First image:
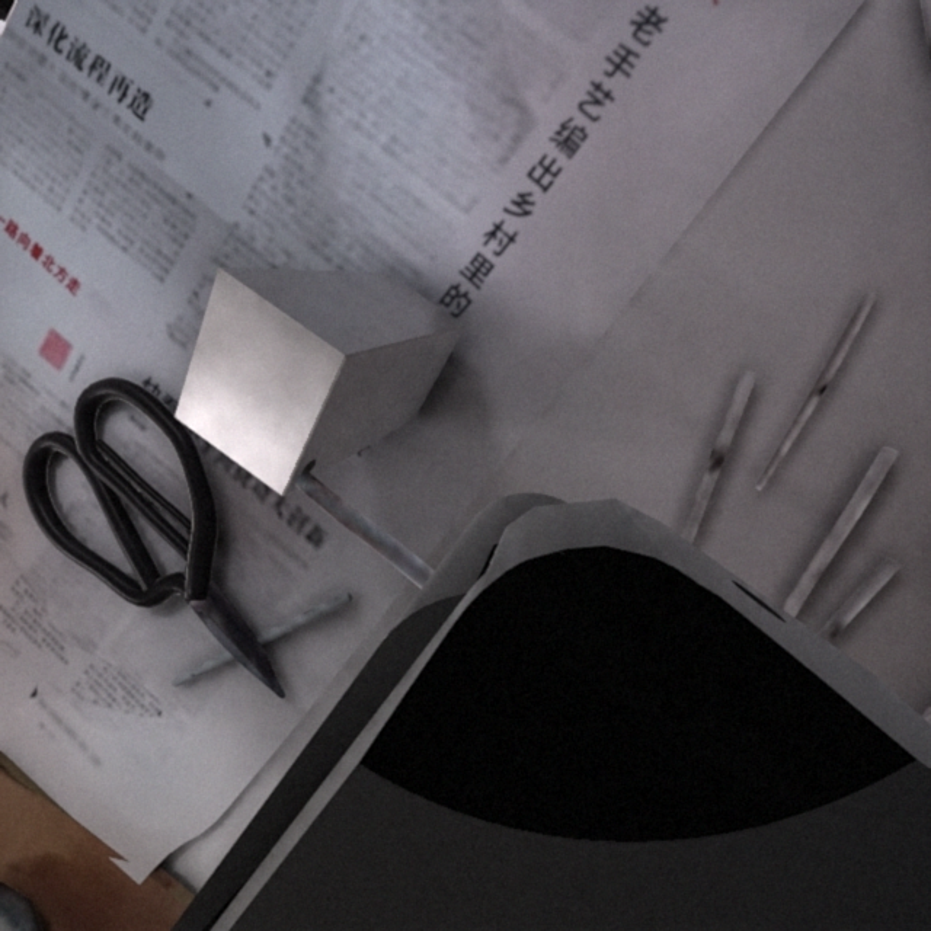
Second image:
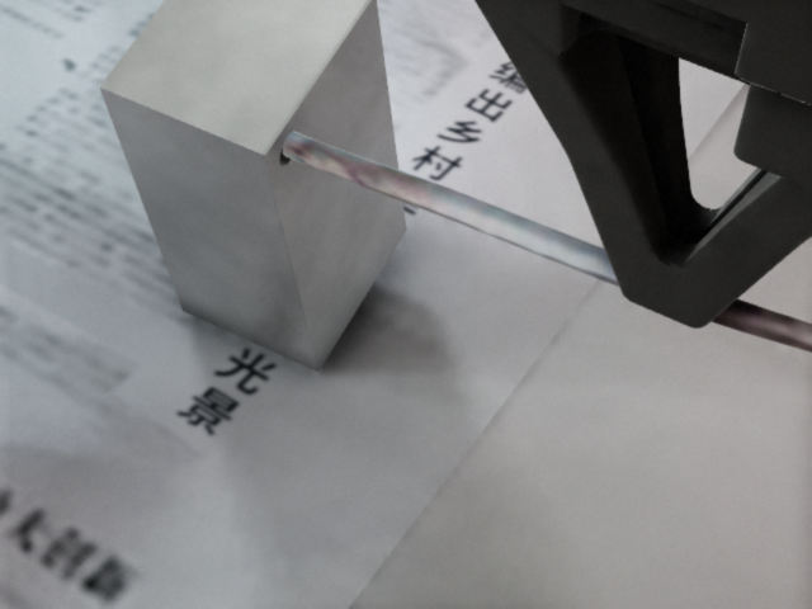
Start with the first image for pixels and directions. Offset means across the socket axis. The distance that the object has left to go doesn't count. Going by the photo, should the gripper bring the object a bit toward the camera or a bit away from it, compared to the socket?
A bit away from the camera, 3 mm.
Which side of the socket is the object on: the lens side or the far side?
the lens side
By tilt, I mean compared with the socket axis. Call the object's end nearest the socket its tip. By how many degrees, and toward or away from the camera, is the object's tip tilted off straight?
3 degrees, away from the camera.
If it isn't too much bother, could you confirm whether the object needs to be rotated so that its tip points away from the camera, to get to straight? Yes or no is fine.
No
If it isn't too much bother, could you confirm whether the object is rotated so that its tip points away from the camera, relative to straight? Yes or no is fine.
Yes
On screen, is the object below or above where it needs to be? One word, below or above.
below
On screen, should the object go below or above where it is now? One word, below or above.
above
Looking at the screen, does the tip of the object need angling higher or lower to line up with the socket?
Lower
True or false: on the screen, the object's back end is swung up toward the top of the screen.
False
